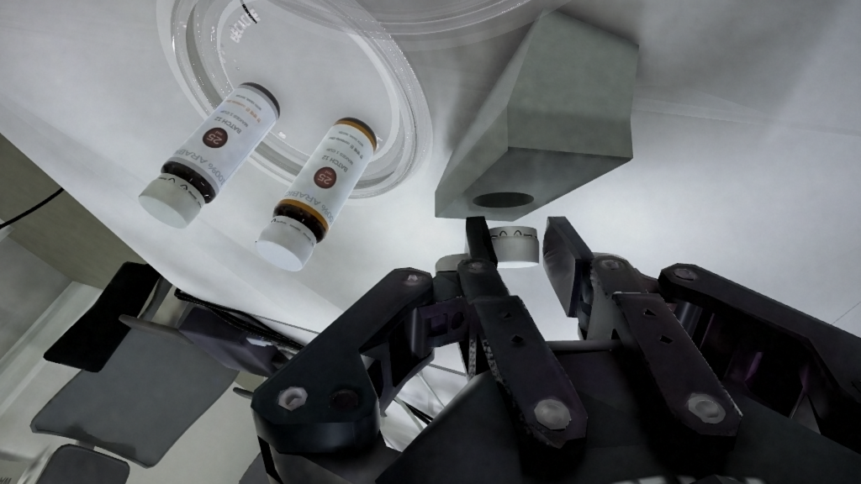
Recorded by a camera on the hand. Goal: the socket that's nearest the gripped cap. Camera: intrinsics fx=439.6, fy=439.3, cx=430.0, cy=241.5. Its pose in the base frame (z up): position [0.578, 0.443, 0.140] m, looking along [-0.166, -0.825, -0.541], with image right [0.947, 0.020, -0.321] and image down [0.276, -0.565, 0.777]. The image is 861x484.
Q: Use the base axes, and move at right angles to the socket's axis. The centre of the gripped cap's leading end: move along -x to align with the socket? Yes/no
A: yes

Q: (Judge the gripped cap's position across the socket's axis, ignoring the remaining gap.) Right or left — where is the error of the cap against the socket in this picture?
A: Right

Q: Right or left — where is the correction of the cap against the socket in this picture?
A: Left

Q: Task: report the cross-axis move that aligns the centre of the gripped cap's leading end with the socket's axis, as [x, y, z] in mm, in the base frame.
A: [-2.6, 6.0, 3.9]

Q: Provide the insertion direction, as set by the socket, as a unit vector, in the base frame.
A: [-0.30, 0.42, -0.86]

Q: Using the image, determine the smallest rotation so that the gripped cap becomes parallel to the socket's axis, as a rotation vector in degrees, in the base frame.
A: [0, 0, 0]

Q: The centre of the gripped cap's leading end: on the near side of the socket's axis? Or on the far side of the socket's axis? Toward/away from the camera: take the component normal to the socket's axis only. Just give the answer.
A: far side

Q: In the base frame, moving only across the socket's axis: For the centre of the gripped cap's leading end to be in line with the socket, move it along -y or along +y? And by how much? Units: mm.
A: +y, 6 mm
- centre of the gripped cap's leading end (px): [509, 231]
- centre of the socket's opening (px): [502, 200]
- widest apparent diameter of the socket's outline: 62 px
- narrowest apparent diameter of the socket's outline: 16 px
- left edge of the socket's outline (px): [472, 201]
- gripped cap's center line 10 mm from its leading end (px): [510, 256]
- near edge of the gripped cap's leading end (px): [509, 225]
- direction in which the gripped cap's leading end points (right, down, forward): [0.00, -0.99, 0.16]
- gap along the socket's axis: 11 mm
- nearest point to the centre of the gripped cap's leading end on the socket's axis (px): [503, 227]
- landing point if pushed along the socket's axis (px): [509, 204]
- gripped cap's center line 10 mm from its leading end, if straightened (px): [510, 256]
